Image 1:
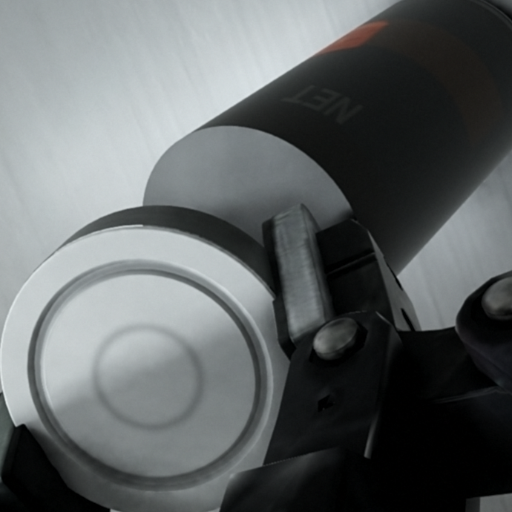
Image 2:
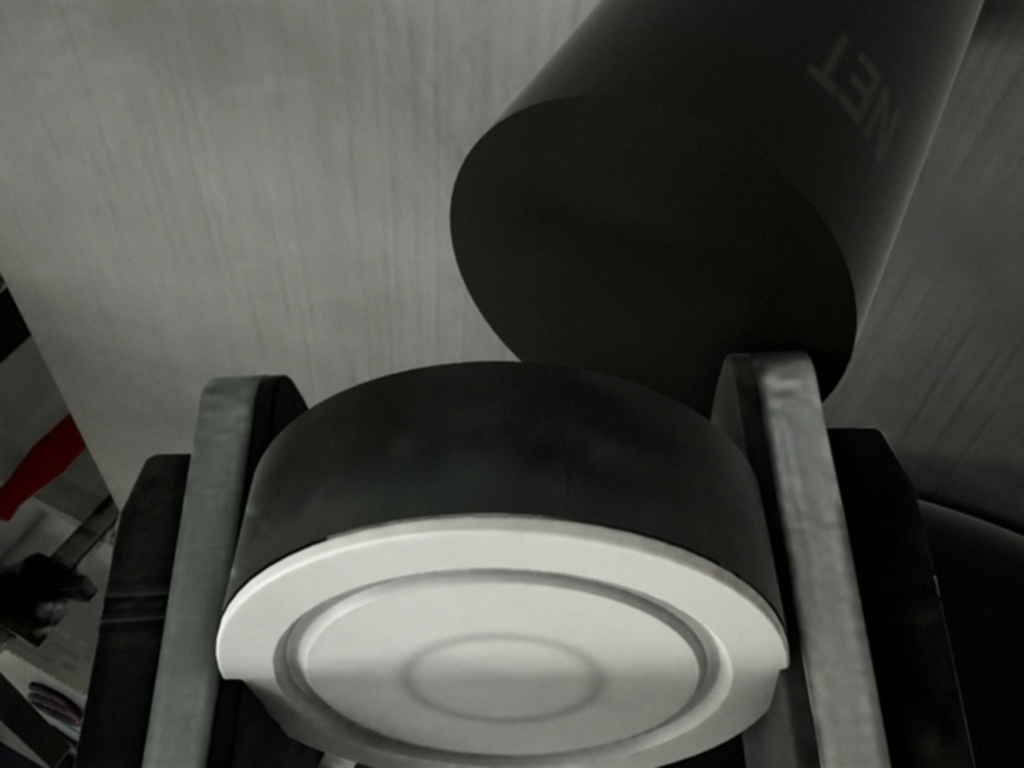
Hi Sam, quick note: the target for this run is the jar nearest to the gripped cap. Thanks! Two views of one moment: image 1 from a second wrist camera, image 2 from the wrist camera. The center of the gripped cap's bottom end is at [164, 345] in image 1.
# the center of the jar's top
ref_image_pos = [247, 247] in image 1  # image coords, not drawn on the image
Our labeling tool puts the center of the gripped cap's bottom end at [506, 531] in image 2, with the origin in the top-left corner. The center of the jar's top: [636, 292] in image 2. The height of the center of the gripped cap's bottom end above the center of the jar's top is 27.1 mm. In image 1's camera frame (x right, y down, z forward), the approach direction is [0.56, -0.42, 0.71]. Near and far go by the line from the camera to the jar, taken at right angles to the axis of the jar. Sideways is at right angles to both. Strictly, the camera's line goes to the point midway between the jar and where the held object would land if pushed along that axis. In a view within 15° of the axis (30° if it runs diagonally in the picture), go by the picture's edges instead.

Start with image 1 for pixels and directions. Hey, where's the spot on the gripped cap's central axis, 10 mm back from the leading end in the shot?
[151, 370]
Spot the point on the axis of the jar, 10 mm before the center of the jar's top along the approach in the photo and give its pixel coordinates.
[216, 274]
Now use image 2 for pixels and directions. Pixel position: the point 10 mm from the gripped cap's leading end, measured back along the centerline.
[503, 647]
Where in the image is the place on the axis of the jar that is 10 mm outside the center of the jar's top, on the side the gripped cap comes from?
[594, 363]
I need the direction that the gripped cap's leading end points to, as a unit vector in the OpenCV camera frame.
[0.02, -0.75, 0.66]
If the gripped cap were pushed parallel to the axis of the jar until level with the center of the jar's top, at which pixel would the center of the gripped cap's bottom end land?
[631, 315]
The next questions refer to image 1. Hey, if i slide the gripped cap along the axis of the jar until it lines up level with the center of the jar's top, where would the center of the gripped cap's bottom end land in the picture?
[254, 265]
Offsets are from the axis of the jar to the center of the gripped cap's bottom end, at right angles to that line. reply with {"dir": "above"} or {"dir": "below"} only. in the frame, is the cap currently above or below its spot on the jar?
{"dir": "below"}
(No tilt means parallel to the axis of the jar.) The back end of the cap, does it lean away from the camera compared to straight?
No
